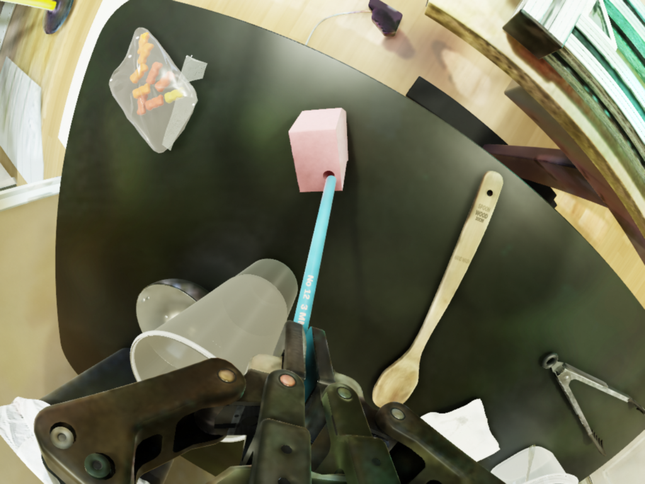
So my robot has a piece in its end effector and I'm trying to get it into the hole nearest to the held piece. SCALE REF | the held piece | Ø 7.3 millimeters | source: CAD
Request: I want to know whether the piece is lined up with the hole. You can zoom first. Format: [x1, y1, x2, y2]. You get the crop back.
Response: [280, 140, 380, 240]
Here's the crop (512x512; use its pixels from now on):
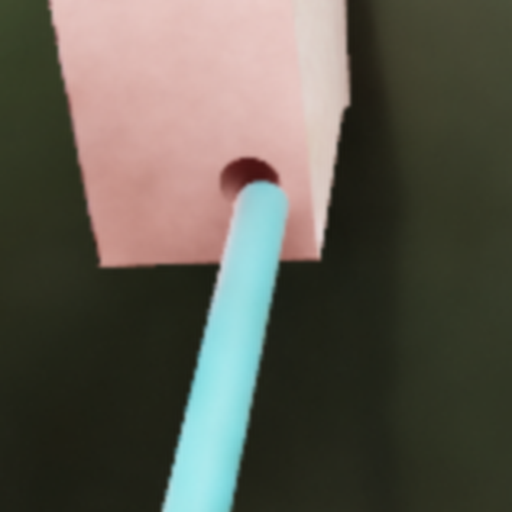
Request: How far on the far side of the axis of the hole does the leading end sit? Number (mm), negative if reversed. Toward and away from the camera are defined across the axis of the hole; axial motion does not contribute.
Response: -0.5
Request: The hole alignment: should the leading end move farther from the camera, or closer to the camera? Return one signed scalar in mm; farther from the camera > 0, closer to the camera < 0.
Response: 0.5
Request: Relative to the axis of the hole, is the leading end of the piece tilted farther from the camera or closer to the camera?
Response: Closer
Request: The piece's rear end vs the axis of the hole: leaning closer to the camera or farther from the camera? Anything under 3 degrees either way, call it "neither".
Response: Farther
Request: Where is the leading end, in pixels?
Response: [263, 199]
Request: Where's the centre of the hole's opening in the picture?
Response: [249, 184]
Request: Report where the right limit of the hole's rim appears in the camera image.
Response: [279, 191]
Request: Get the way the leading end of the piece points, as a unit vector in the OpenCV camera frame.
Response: [0.15, -0.73, 0.67]
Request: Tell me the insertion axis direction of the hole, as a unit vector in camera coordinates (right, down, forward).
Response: [0.13, -0.65, 0.75]
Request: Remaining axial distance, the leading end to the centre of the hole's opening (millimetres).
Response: 4.3 mm
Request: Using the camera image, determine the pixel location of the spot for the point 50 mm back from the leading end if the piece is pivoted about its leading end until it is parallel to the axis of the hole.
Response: [216, 412]
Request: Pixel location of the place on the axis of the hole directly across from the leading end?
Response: [246, 198]
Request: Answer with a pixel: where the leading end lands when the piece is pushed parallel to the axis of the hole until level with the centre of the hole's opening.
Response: [267, 184]
